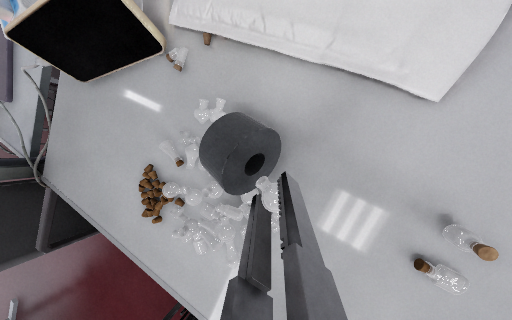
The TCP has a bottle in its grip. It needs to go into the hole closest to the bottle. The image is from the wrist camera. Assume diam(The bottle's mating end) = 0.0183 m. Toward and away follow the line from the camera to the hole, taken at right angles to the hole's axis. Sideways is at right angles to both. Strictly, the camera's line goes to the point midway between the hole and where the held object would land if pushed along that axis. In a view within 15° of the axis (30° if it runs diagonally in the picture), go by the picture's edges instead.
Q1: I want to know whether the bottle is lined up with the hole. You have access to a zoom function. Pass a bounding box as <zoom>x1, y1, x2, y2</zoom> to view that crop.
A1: <zoom>210, 140, 310, 240</zoom>
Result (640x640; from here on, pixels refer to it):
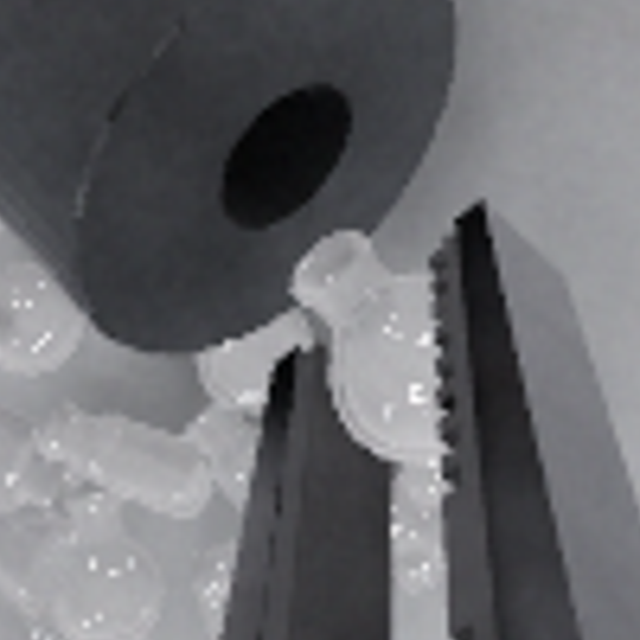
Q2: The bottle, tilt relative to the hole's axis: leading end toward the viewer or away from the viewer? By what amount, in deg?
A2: away, 2°
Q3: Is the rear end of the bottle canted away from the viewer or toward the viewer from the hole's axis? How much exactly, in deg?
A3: toward, 2°
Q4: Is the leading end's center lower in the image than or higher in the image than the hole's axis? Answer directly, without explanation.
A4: lower
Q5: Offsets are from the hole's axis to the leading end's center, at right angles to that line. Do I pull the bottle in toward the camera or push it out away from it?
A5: Push it out away from the camera, 3.7 mm.
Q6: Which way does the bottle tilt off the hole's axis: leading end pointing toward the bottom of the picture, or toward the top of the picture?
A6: up
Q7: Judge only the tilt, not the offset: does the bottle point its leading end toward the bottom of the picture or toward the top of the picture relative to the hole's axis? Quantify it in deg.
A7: up, 6°
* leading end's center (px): (326,263)
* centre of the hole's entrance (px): (288,157)
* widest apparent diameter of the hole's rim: 171 px
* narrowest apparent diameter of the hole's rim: 94 px
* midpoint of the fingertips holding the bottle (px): (414,326)
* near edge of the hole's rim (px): (250,123)
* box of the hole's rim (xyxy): [220, 84, 351, 229]
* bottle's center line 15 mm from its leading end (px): (415,361)
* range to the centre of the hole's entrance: 13.0 cm
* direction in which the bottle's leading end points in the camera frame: [-0.57, -0.57, 0.59]
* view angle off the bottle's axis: 60°
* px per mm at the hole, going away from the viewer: 4.7
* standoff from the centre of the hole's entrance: 15.0 mm
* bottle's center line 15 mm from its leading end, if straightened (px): (427,350)
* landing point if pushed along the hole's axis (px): (239,188)
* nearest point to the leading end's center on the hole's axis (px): (376,229)
